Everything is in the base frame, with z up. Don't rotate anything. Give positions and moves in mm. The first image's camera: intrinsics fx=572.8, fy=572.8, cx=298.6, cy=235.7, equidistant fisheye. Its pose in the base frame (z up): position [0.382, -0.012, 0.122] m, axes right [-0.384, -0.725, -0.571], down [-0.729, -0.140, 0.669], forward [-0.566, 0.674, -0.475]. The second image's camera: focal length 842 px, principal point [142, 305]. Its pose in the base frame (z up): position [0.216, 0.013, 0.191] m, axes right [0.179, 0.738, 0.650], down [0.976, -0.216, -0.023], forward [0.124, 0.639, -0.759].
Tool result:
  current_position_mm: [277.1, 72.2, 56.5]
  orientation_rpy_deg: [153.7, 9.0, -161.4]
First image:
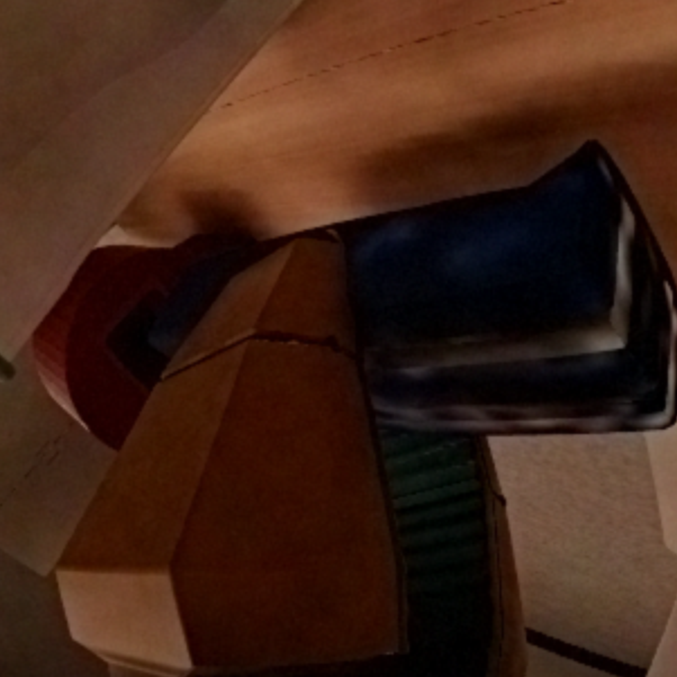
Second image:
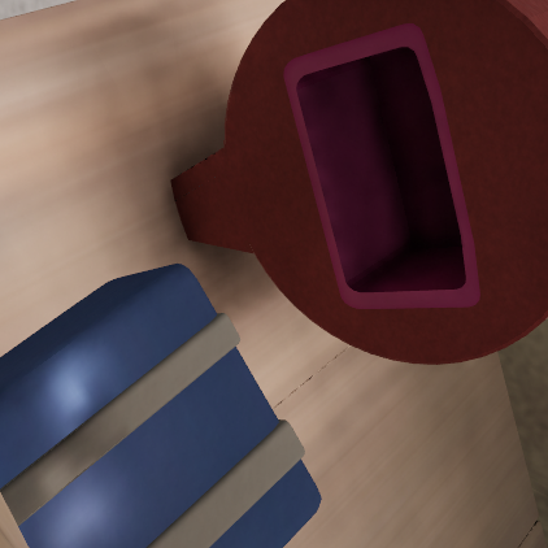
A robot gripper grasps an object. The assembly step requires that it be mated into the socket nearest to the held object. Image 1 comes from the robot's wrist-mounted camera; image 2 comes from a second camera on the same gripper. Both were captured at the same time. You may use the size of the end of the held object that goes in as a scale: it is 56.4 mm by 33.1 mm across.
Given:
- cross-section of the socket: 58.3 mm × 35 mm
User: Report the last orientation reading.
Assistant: [153.7, 9.0, -161.4]

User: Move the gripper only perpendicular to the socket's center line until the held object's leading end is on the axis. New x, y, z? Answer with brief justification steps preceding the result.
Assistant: Now at [277.1, 72.2, 56.5]
Move by [-22.0, -3.7, 1.8]
x: 277.1 - 22.0 = 255.1
y: 72.2 - 3.7 = 68.5
z: 56.5 + 1.8 = 58.3
Final answer: [255.1, 68.5, 58.3]
